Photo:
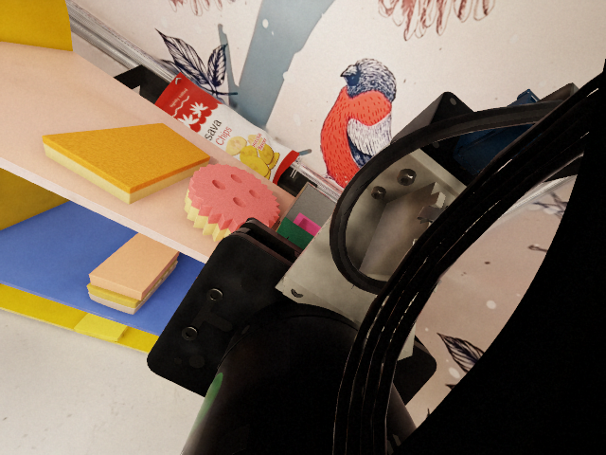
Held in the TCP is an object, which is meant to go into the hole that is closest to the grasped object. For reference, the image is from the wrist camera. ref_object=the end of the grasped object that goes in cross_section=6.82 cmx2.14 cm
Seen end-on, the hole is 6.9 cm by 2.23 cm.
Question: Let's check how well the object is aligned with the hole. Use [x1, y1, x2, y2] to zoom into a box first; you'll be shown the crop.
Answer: [210, 150, 360, 300]
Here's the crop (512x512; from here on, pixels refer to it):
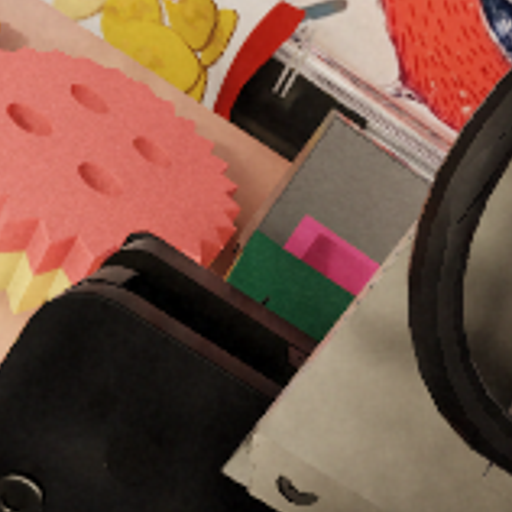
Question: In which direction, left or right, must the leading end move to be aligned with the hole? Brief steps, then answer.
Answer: Leading end at [316, 300], hole at [376, 304]
Gap along the axis ≈ 1.6 mm
Pushed straight in, it lands at [316, 298]
Its miss has a component of 58.3 px left
Scale that way ≈ 2.61 px/mm
Offset = 58.3 / 2.61 = 22.3 mm
Final answer: right
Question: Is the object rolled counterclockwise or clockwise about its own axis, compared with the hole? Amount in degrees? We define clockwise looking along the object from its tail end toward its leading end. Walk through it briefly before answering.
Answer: Across its leading end, its midline runs from [241, 250] to [389, 347]
Matched to the hole, that would run from [242, 249] to [388, 348]
So it's rolled about 1° counterclockwise
Final answer: counterclockwise, 1 degree
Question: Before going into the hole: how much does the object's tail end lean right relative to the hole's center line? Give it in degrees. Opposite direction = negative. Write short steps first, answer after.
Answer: Leading end at [316, 300]
30 mm back along its center line: [311, 332]
If it were straight, that would be at [317, 332]
The difference has a component of 5.5 px left
At about 2.98 px/mm, that's 5.5 / 2.98 = 1.8 mm
Its tail end leans asin(1.8 / 30) = 3° that way, so its leading end points right
Final answer: -3
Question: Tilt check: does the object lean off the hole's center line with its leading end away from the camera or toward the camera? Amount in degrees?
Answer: away, 1 degree
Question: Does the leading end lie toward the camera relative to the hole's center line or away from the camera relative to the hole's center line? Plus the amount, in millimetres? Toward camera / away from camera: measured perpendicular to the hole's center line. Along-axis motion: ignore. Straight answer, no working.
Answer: toward, 6.0 mm
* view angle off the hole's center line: 23 degrees
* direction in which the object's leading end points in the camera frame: [0.05, -0.31, 0.95]
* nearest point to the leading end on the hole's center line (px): [376, 306]
